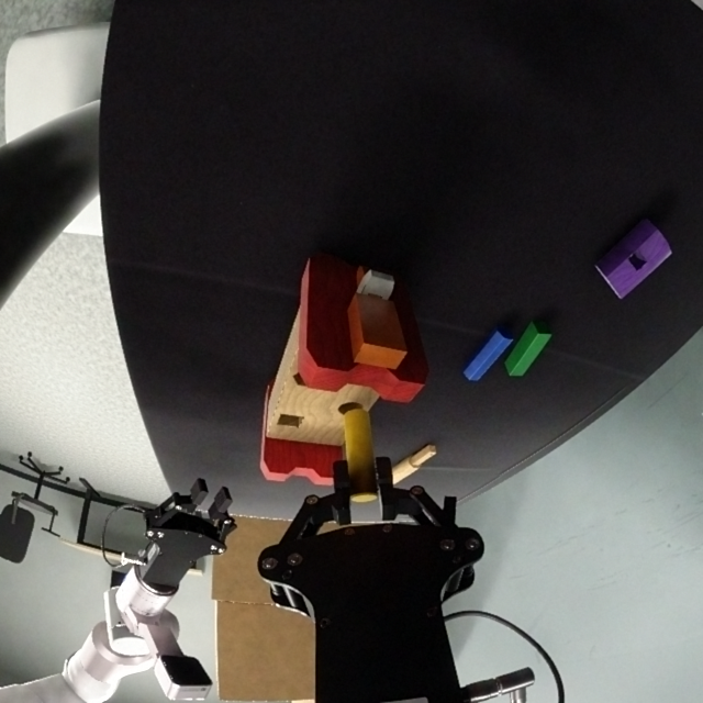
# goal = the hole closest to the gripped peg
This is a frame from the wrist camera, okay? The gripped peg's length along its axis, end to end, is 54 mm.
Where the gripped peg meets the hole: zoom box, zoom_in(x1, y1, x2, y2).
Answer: zoom_in(270, 350, 430, 510)
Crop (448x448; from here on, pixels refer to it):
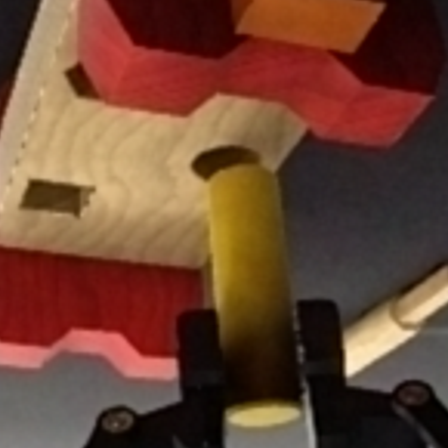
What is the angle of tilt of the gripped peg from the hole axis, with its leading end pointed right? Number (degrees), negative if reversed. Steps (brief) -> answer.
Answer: Leading end at [242, 179]
50 mm back along its center line: [262, 397]
If it were straight, that would be at [261, 396]
The difference has a component of 1.8 px right
At about 5.12 px/mm, that's 1.8 / 5.12 = 0.4 mm
Its rear end leans asin(0.4 / 50) = 0° that way
Answer: 0
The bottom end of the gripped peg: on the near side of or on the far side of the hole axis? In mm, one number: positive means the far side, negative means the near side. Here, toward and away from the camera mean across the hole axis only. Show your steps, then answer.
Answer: Leading end at [242, 179], hole at [226, 165]
Gap along the axis ≈ 6.0 mm
Pushed straight in, it lands at [240, 156]
Its miss has a component of 7.3 px to the near side
Scale that way ≈ 2.28 px/mm
Offset = 7.3 / 2.28 = 3.2 mm
Answer: -3.2
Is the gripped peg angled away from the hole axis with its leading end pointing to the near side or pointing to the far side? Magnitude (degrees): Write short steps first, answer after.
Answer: Leading end at [242, 179]
50 mm back along its center line: [262, 397]
If it were straight, that would be at [261, 396]
The difference has a component of 0.7 px to the far side
At about 1.46 px/mm, that's 0.7 / 1.46 = 0.5 mm
Its rear end leans asin(0.5 / 50) = 1° that way, so its leading end points to the near side
Answer: near side, 1 degree
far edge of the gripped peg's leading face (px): [243, 196]
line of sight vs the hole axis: 59 degrees
